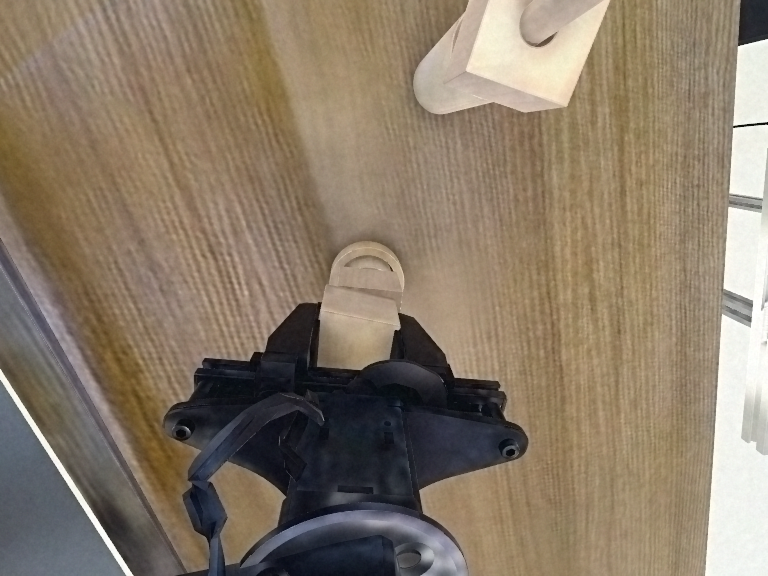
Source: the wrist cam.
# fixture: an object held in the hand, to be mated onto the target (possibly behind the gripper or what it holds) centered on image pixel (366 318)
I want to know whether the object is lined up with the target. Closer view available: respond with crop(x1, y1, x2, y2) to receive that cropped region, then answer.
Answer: crop(260, 250, 420, 410)
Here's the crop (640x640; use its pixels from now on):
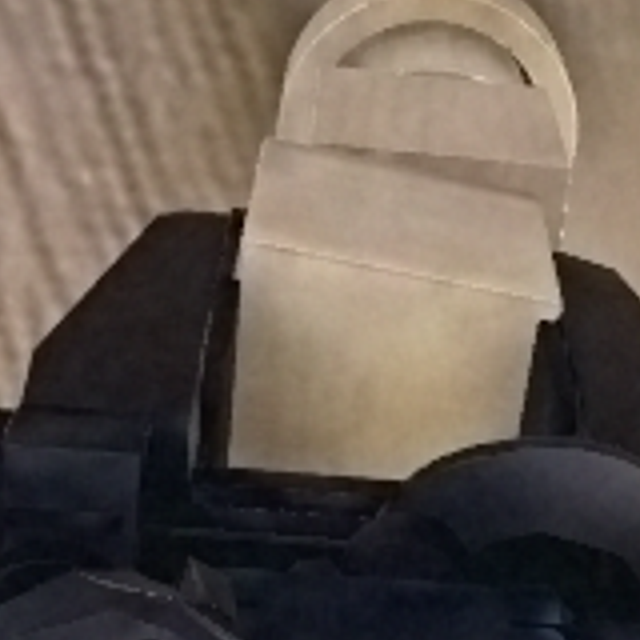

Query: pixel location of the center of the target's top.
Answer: (427, 275)

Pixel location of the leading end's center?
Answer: (374, 283)

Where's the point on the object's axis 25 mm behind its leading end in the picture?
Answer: (371, 387)

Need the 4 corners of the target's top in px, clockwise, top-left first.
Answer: (307, 140), (574, 164), (540, 400), (286, 381)

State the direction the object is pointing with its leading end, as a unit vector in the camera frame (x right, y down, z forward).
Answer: [-0.06, -0.33, 0.94]

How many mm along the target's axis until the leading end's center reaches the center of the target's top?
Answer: 2.3 mm

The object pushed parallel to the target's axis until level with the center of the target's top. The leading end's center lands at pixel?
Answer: (374, 275)

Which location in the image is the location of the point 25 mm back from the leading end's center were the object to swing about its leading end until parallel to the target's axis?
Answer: (374, 388)

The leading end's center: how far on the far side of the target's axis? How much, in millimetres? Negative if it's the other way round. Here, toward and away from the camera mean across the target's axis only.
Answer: -0.3

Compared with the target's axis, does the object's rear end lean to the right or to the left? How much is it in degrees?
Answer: Left, 1°

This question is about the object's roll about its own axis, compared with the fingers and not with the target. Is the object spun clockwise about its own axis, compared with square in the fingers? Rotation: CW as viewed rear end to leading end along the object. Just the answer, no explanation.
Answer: Yes

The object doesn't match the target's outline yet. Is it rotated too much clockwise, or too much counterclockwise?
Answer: It's rotated too much clockwise.

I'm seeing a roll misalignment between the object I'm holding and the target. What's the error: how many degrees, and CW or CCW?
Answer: 7° CW
